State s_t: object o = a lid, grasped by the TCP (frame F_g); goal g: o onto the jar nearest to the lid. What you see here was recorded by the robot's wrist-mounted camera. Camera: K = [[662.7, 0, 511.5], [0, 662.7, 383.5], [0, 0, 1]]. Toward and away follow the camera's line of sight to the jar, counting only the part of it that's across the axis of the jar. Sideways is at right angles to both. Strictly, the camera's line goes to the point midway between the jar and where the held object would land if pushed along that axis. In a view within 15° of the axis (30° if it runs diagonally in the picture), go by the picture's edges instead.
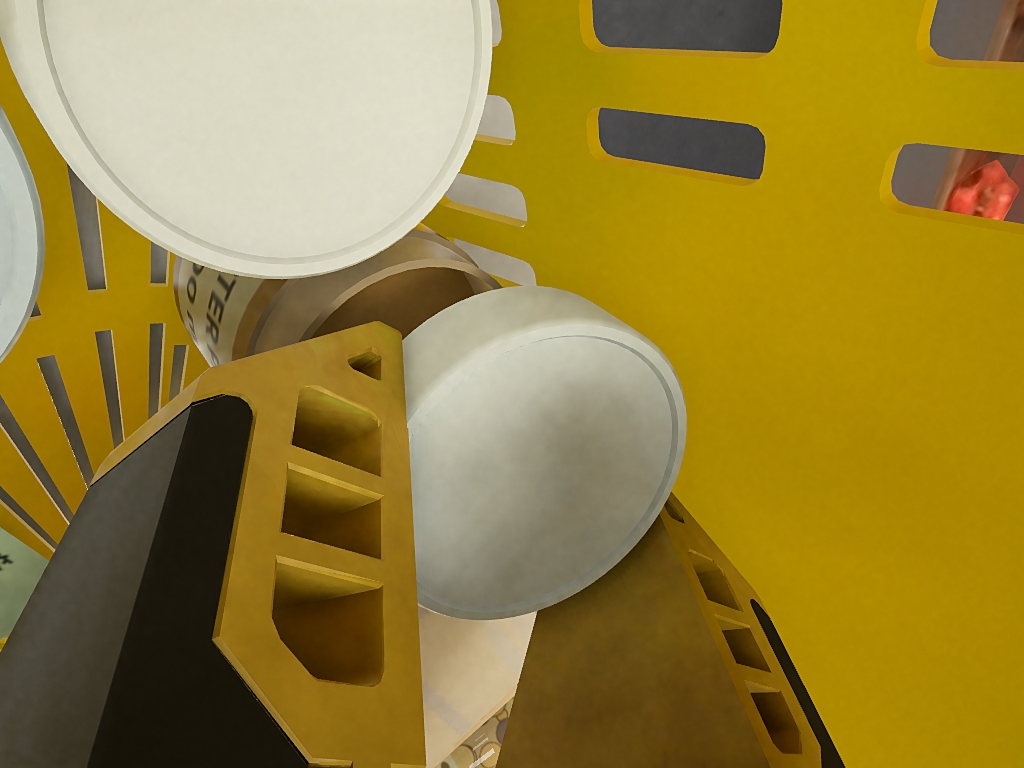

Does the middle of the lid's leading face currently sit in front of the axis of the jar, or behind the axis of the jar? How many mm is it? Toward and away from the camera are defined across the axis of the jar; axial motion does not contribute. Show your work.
Leading end at [505, 437], jar at [412, 390]
Gap along the axis ≈ 14.7 mm
Pushed straight on, it lands at [458, 395]
Its miss has a component of 37.2 px away from the viewer
Scale that way ≈ 3.93 px/mm
Offset = 37.2 / 3.93 = 9.5 mm
Answer: behind, 9.5 mm

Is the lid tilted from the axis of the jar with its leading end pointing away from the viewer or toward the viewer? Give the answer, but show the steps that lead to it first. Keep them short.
Leading end at [505, 437]
10 mm back along its center line: [530, 468]
If it were straight, that would be at [541, 469]
The difference has a component of 7.5 px toward the viewer
At about 3.52 px/mm, that's 7.5 / 3.52 = 2.1 mm
Its rear end leans asin(2.1 / 10) = 12° that way, so its leading end points away from the viewer
Answer: away

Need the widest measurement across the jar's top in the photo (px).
282 px

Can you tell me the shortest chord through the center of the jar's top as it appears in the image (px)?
206 px

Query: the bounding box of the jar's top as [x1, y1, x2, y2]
[272, 258, 523, 504]

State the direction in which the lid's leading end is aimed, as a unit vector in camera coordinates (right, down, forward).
[-0.42, -0.43, 0.80]
